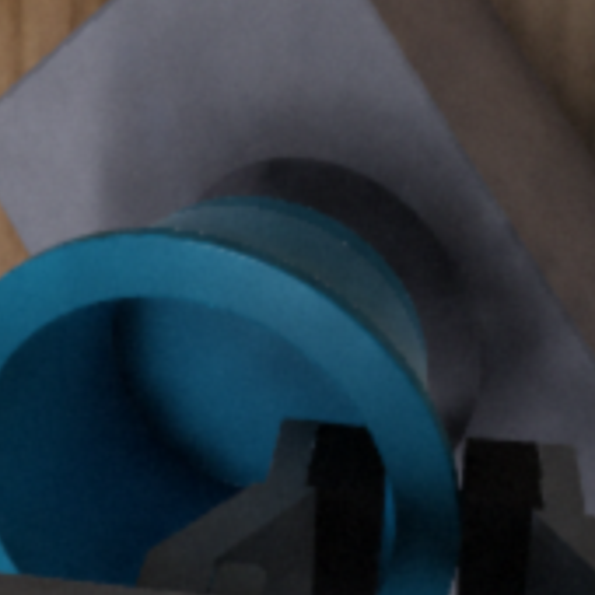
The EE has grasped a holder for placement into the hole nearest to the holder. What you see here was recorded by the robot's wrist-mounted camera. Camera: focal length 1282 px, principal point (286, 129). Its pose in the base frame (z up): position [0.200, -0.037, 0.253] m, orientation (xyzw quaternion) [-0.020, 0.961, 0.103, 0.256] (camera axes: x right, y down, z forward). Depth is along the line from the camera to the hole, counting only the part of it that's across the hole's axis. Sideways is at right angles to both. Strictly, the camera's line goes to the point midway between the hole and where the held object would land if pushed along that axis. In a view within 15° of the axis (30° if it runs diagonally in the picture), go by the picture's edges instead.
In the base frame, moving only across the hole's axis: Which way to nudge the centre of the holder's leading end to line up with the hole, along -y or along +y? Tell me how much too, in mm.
+y, 5 mm
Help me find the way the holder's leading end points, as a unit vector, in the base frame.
[0.26, -0.10, -0.96]
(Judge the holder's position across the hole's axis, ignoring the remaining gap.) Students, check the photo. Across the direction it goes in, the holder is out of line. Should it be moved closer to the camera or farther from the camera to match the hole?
Farther
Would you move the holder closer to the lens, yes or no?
No
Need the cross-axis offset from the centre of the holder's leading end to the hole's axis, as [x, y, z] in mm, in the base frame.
[2.9, 5.0, 0.0]
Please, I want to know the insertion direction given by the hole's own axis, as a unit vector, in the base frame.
[0.00, 0.00, -1.00]
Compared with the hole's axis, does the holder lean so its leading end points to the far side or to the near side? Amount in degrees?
Far side, 8°
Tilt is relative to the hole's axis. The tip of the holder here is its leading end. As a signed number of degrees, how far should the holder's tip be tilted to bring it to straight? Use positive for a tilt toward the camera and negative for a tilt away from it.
+8°
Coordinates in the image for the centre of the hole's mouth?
(310, 333)
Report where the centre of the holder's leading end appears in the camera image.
(262, 350)
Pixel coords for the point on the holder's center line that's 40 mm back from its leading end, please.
(183, 487)
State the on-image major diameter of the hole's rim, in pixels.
364 px
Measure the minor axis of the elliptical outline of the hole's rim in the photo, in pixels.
296 px
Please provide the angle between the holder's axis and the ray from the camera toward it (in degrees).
32°
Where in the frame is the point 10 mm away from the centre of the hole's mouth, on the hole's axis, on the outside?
(283, 352)
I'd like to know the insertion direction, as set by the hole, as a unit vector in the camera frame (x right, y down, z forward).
[0.50, -0.19, 0.85]
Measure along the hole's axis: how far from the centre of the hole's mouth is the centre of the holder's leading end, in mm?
22 mm
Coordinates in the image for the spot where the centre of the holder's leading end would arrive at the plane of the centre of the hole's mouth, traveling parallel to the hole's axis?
(324, 310)
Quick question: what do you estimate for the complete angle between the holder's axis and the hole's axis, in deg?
16°
